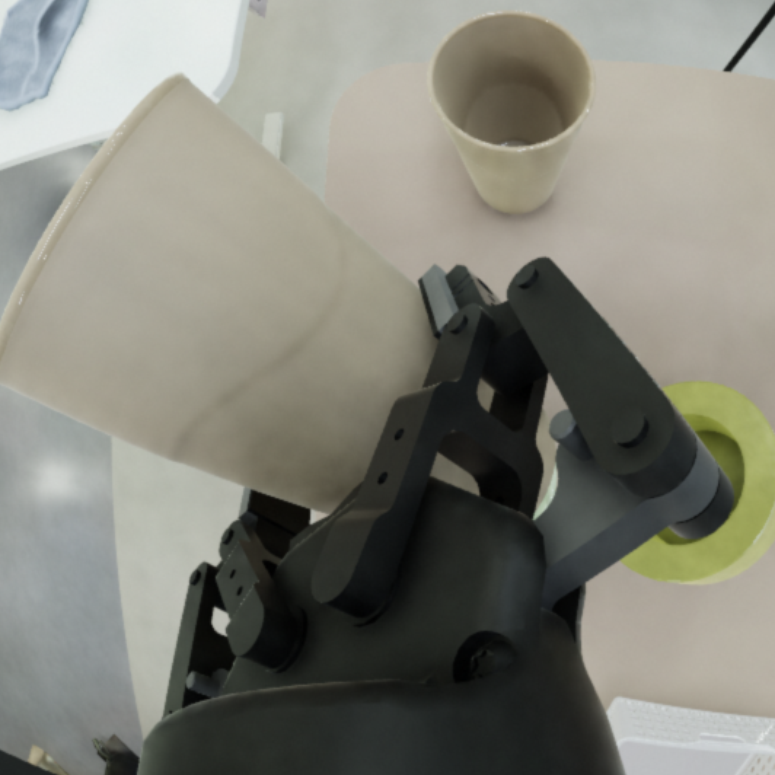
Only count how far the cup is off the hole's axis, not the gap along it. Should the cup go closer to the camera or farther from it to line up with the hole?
Closer
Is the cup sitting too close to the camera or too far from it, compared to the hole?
Too far
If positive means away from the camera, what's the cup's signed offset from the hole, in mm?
+19 mm
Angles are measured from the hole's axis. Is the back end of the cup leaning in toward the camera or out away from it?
away
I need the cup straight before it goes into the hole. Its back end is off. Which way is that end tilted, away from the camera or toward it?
Away from the camera.
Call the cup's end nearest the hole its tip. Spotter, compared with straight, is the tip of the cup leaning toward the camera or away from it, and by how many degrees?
Toward the camera, 3°
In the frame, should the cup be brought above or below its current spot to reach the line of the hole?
Above
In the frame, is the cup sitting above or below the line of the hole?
Below
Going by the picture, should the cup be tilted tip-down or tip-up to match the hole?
tip-up
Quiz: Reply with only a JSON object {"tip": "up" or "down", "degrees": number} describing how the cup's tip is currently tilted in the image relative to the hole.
{"tip": "down", "degrees": 5}
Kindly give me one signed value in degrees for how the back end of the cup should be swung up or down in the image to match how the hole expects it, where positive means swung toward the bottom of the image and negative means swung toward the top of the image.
+5°
